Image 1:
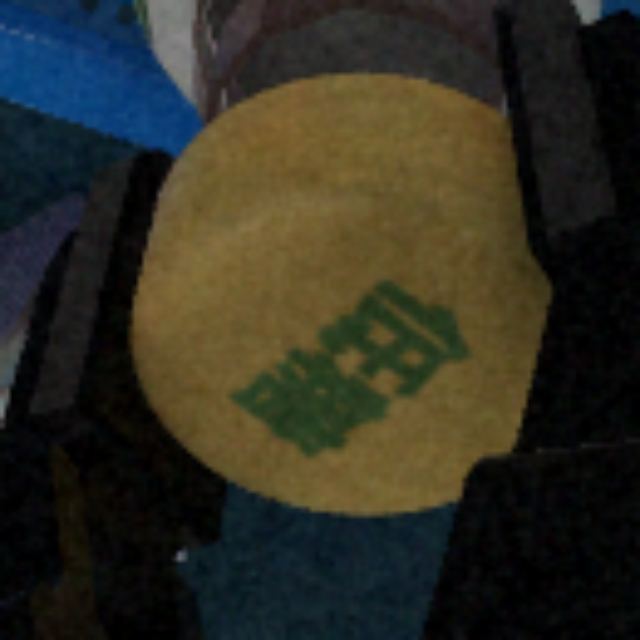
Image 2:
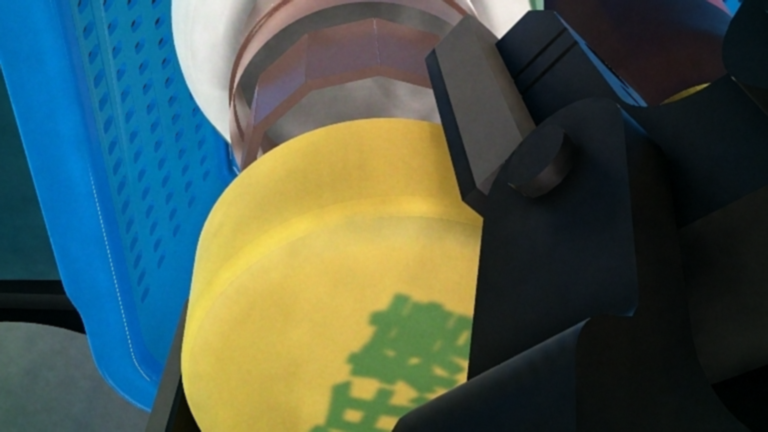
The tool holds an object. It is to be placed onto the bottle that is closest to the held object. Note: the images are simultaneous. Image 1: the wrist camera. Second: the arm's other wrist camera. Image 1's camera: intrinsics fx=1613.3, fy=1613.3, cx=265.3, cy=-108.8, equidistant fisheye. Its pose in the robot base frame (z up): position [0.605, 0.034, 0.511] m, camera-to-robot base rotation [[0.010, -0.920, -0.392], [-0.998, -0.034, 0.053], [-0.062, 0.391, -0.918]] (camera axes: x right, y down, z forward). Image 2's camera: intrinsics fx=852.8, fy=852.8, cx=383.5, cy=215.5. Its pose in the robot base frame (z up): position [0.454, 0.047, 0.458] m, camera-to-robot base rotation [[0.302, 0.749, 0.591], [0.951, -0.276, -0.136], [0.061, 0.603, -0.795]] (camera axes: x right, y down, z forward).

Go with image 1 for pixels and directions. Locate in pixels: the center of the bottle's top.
(365, 144)
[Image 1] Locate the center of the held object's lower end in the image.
(365, 251)
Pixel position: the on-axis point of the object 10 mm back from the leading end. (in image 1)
(360, 319)
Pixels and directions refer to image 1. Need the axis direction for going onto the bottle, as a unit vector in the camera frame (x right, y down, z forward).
[0.06, -0.39, 0.92]
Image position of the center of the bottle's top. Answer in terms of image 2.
(374, 186)
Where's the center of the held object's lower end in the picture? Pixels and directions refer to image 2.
(379, 278)
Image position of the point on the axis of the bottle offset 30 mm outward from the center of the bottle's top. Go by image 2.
(389, 357)
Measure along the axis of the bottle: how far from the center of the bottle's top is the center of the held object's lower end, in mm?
18.4 mm
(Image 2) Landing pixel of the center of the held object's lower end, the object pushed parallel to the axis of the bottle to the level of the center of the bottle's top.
(371, 184)
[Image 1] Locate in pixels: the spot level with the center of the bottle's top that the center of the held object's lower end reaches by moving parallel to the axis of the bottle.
(367, 149)
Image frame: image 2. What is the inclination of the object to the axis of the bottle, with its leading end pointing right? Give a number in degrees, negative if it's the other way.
-1
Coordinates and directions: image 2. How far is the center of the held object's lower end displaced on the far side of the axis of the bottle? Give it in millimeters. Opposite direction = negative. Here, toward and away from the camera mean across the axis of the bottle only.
-0.5
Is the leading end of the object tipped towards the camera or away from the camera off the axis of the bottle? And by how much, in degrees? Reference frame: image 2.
3 degrees away
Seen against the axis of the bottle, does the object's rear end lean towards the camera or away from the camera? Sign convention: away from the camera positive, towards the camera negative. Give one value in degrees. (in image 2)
-3
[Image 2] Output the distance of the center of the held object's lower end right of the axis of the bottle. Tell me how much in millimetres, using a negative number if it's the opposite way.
-0.3
